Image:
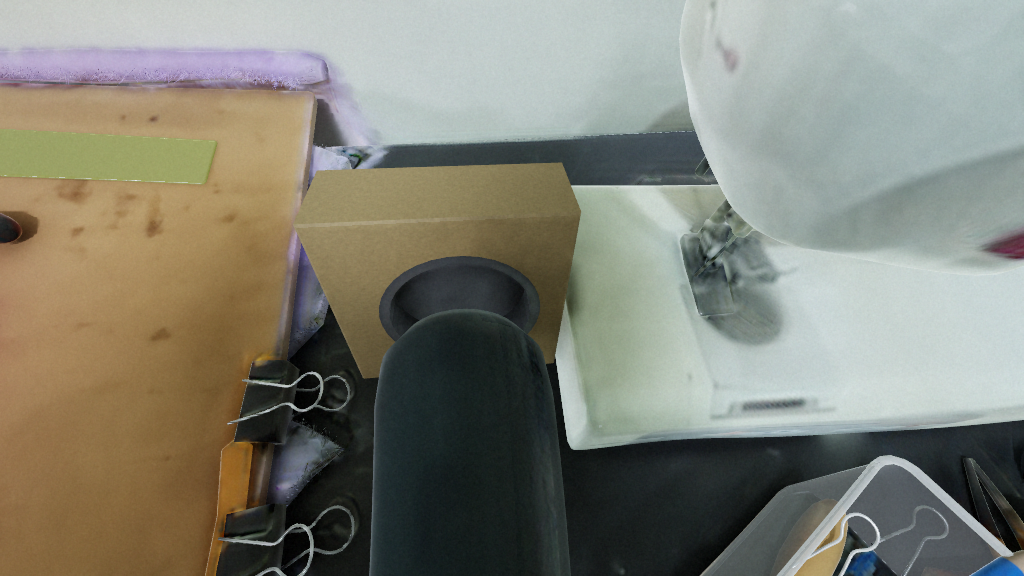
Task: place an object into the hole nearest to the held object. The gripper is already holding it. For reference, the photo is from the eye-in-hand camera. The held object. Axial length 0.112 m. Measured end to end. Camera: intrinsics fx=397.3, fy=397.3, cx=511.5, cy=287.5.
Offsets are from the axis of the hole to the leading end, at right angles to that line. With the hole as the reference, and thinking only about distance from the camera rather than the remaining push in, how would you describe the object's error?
Closer to the camera than the target
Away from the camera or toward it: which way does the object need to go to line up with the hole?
away
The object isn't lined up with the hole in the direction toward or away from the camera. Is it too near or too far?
Too near
